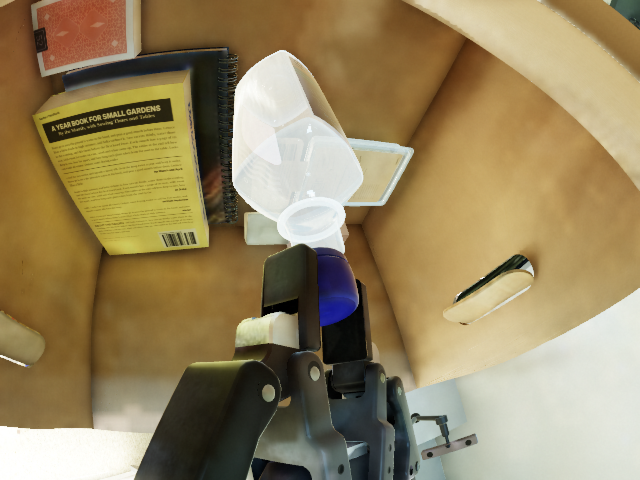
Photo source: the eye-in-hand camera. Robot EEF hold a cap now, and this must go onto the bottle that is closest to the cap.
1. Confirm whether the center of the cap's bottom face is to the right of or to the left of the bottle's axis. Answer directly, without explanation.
left

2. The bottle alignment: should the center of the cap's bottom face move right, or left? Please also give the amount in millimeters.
right, 4 mm

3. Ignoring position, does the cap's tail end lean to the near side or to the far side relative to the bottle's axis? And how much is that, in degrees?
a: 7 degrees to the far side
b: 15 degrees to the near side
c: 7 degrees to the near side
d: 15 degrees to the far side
c

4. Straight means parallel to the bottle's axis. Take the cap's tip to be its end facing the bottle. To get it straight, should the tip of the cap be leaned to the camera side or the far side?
Lean it 7° to the camera side.
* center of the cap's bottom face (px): (313, 268)
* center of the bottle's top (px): (320, 254)
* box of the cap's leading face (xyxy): [278, 245, 346, 287]
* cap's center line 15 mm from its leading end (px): (320, 298)
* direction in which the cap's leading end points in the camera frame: [-0.21, -0.74, 0.64]
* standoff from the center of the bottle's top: 5 mm
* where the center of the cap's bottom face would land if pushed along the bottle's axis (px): (310, 258)
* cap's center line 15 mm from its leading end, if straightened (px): (320, 299)
